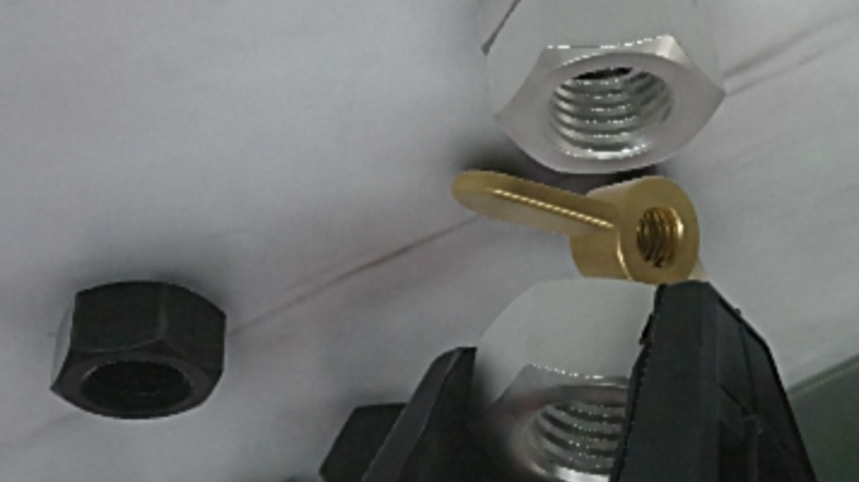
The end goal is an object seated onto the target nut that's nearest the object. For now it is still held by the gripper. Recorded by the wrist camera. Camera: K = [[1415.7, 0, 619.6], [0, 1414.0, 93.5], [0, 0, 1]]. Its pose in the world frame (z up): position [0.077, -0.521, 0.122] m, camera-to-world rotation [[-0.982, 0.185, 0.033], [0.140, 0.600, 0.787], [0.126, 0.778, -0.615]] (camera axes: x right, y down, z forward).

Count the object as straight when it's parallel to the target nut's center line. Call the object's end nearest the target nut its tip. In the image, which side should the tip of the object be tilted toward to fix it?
Left
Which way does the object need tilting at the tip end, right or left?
Left
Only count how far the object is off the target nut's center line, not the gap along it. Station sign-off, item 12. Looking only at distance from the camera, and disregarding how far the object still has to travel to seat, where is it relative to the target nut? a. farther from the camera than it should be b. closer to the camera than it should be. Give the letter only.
a
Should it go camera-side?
Yes.
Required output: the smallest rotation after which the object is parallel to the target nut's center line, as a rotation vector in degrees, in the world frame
[-8, -10, 0]
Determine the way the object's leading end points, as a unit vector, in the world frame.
[-0.17, 0.14, -0.98]
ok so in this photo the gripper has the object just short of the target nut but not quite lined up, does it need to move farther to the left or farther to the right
farther to the right
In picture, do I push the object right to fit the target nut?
Yes
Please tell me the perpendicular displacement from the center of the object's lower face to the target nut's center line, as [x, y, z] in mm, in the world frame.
[-4.5, -3.0, 0.0]
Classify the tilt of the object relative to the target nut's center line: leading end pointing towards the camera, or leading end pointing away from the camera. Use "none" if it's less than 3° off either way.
Away
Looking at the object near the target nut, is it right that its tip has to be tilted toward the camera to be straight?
Yes
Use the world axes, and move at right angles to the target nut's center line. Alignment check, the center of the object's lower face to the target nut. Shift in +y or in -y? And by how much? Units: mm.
3.0 mm -y
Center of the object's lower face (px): (606, 344)
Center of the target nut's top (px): (613, 116)
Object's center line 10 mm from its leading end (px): (599, 429)
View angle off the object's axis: 55°
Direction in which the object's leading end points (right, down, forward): [0.06, -0.71, 0.70]
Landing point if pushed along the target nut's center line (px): (578, 138)
